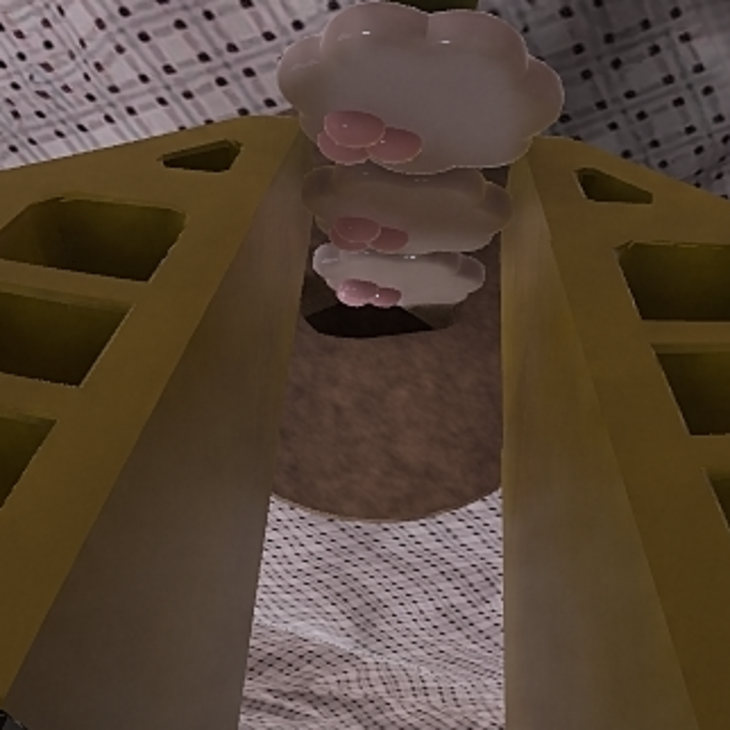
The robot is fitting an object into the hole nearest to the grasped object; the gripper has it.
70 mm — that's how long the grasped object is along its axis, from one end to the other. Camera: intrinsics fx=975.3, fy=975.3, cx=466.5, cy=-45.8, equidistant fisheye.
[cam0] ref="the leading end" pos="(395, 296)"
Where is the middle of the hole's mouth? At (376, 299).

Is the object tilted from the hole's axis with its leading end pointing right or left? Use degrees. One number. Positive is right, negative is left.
1
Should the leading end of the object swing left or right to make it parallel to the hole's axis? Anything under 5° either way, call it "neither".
neither
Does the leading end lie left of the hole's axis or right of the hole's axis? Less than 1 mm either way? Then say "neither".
Right
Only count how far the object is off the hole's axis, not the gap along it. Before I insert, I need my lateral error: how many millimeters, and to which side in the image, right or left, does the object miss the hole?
2 mm, right
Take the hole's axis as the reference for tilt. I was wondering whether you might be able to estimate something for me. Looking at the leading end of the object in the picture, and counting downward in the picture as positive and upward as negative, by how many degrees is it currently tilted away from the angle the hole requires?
+5°
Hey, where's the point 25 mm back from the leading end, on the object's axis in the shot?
(403, 233)
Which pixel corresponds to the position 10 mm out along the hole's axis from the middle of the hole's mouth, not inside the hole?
(379, 285)
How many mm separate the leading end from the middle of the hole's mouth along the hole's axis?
Can't tell exactly when looking along the axis: roughly 0 to 10 mm. A look from the side would help.
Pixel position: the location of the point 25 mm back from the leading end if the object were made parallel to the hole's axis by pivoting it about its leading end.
(407, 253)
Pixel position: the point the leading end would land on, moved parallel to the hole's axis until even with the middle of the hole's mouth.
(394, 300)
